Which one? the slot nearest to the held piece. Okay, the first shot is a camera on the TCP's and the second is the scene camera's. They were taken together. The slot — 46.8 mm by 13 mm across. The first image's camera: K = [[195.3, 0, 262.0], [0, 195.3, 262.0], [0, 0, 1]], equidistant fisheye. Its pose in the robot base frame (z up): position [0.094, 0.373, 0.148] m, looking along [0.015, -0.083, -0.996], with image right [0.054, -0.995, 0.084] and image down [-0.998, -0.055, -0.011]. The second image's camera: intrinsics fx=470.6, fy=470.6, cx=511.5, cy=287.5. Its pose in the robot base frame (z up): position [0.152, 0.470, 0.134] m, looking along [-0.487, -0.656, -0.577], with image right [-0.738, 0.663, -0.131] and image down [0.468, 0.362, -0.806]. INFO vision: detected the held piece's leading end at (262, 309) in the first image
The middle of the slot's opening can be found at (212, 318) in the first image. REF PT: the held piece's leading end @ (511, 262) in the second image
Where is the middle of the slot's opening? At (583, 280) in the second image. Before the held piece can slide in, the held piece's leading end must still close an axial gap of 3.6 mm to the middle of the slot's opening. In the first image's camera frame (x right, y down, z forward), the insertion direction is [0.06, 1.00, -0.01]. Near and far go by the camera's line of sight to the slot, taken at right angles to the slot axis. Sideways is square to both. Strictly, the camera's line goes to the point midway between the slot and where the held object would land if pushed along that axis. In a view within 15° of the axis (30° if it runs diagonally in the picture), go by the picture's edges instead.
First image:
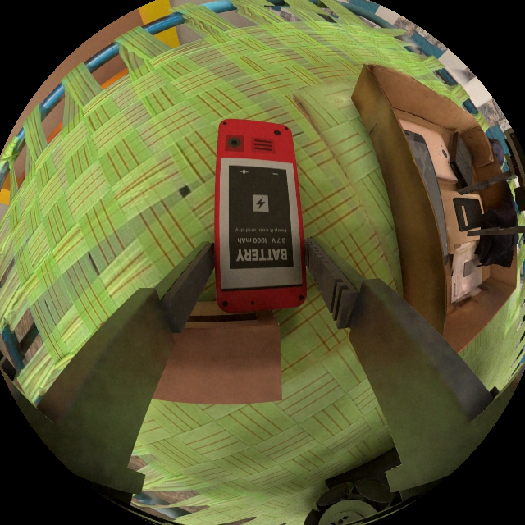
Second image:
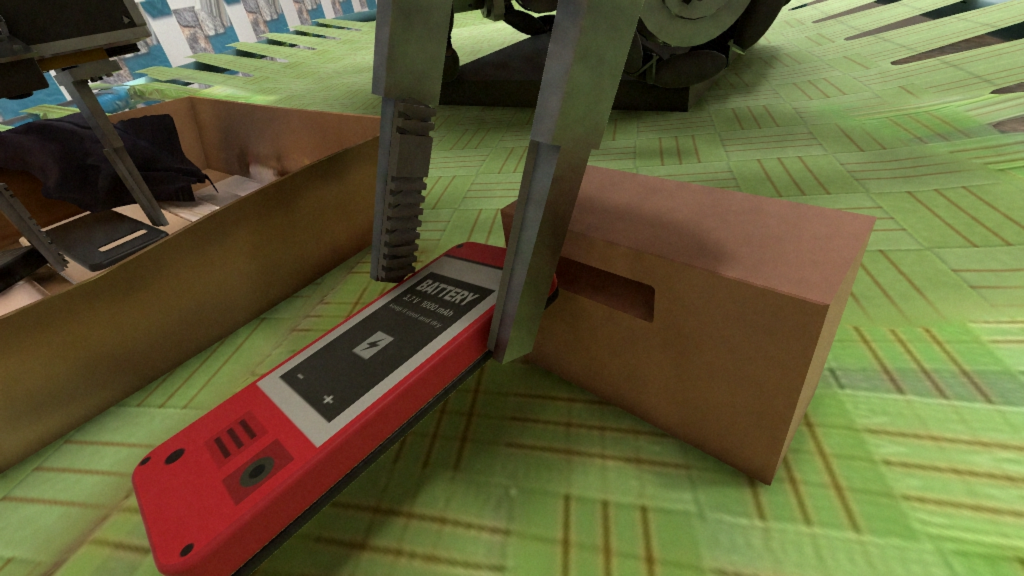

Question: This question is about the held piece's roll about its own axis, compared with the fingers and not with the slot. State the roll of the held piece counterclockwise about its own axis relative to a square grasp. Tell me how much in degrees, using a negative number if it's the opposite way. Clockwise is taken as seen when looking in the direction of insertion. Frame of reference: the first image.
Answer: 14
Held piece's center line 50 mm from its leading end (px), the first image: (258, 213)
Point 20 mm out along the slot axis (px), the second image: (542, 316)
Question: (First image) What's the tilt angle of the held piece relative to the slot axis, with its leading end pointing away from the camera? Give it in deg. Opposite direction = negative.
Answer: -3
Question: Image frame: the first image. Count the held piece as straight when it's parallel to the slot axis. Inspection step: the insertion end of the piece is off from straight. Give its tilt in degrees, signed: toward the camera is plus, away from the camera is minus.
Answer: 3°
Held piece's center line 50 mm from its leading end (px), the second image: (392, 353)
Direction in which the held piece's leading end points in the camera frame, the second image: [0.66, -0.54, 0.52]
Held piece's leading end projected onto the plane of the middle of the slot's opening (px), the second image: (518, 257)
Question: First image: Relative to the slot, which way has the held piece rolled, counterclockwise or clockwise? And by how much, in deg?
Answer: Counterclockwise, 9°
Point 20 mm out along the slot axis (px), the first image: (208, 280)
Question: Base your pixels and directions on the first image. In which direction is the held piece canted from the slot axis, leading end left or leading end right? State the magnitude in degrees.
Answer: Left, 1°
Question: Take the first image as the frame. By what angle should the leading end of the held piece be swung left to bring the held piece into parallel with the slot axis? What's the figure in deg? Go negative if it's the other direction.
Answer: -1
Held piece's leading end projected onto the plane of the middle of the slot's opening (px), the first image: (262, 315)
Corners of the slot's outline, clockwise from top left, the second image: (523, 243), (655, 287), (653, 324), (527, 275)
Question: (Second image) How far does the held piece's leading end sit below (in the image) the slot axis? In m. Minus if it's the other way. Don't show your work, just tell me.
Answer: -0.0188
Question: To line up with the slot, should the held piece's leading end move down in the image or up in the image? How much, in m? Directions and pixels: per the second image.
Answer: Down, 0.0188 m
